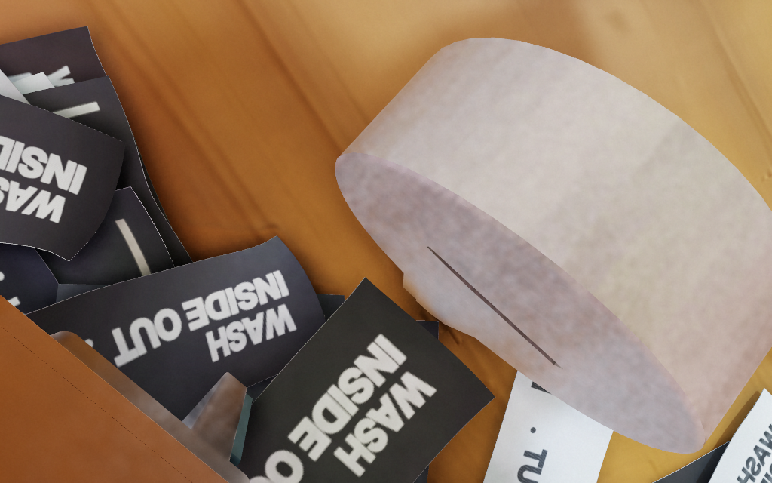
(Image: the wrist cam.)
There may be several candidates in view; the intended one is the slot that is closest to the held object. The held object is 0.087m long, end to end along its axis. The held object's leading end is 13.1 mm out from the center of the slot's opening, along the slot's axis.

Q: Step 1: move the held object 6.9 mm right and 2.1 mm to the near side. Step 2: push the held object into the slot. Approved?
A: Not yet. Swing the held object's tail end 4° to the near side, pivoting on its leading end. Then make that move, and guide it straight in.
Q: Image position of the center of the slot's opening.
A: [494, 308]
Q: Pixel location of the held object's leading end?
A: [432, 334]
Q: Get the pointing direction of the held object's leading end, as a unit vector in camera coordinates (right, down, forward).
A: [0.66, -0.74, 0.12]
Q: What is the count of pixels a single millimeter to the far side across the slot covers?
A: 1.0
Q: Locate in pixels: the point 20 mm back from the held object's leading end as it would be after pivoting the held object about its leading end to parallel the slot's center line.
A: [374, 404]
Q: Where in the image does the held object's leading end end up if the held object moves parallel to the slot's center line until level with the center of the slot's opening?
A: [468, 290]
